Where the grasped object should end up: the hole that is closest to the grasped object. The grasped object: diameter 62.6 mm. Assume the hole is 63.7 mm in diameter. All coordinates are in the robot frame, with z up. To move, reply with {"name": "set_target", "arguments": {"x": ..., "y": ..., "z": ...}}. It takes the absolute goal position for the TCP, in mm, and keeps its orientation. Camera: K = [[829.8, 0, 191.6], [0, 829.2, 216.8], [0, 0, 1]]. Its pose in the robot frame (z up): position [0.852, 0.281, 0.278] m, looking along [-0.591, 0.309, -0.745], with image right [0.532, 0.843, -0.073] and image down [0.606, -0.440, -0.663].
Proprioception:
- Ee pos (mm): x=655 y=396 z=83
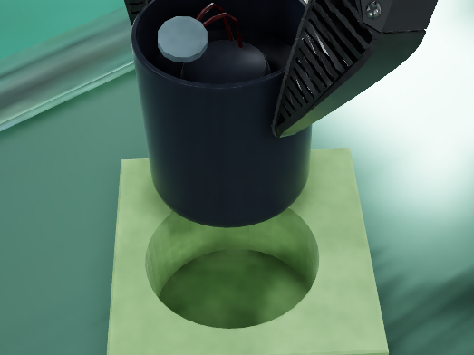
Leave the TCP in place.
{"name": "set_target", "arguments": {"x": 655, "y": 396, "z": 83}}
